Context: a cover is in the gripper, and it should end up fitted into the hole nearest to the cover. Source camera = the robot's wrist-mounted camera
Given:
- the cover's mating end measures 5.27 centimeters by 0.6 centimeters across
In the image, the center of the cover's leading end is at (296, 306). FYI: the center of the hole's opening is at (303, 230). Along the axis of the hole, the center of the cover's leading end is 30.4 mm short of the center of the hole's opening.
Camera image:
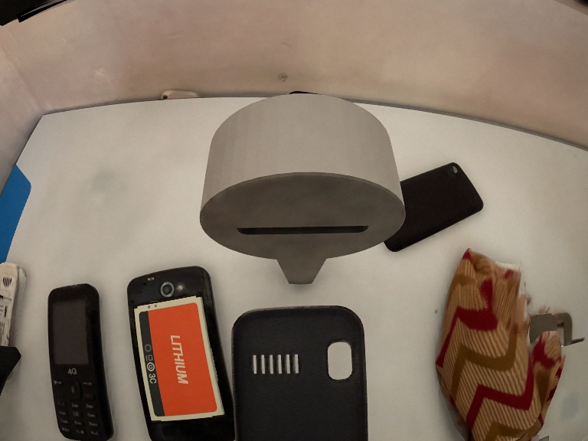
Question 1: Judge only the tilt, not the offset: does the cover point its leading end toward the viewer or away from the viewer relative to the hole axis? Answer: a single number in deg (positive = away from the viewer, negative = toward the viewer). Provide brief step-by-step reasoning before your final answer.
If it were straight, the cover would be seen about 81° from end-on
It's seen about 86° from end-on
Its back end leans 86 - 81 = 5° away from the viewer, so its leading end points toward the viewer
Answer: -5
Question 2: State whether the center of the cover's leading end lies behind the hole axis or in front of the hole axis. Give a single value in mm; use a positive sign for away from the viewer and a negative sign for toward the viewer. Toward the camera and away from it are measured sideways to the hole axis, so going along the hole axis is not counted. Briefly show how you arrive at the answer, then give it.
Leading end at (296, 306), hole at (303, 230)
Gap along the axis ≈ 30.4 mm
Pushed straight in, it lands at (295, 236)
Its miss has a component of 6.0 px away from the viewer
Scale that way ≈ 0.9 px/mm
Offset = 6.0 / 0.9 = 6.7 mm
Answer: +6.7
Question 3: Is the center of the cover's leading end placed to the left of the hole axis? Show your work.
Leading end at (296, 306), hole at (303, 230)
Gap along the axis ≈ 30.4 mm
Pushed straight in, it lands at (295, 236)
Its miss has a component of 7.9 px to the left
Scale that way ≈ 2.36 px/mm
Offset = 7.9 / 2.36 = 3.3 mm
Answer: Yes
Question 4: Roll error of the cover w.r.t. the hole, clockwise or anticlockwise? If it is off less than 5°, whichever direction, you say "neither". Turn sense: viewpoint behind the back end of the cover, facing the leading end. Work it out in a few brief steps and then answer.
Across its leading end, its midline runs from (249, 307) to (343, 303)
Matched to the hole, that would run from (249, 307) to (343, 304)
So it's rolled about 1° anticlockwise
Answer: neither
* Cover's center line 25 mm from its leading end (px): (298, 367)
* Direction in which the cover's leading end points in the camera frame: [-0.04, -0.94, 0.34]
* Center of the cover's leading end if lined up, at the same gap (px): (304, 303)
